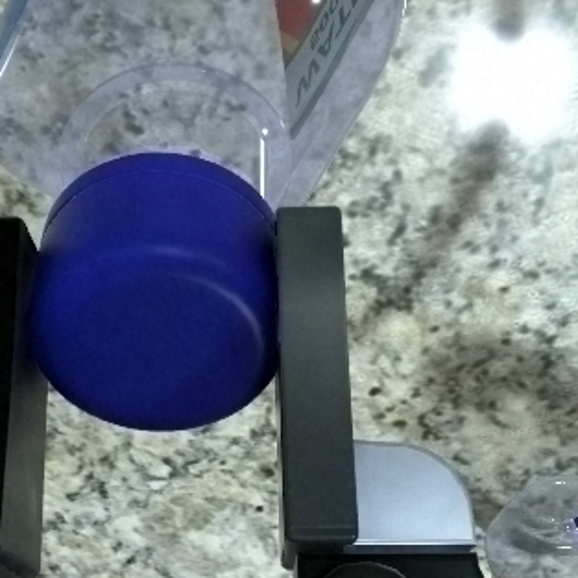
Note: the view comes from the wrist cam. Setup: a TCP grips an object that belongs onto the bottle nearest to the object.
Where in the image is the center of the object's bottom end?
(163, 253)
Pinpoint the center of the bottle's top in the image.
(169, 231)
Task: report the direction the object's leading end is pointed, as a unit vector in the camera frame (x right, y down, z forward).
[0.03, -0.62, 0.79]
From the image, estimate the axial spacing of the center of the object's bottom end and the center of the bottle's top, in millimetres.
1.8 mm
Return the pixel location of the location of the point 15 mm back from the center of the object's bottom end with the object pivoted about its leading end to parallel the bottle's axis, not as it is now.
(155, 332)
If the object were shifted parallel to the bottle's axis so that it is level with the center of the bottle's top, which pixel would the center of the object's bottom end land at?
(164, 244)
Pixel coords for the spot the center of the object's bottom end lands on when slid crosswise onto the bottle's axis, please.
(168, 239)
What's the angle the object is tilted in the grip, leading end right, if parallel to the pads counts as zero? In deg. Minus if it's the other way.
0
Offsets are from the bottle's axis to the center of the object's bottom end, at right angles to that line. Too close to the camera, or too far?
Too far.
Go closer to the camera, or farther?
Closer.
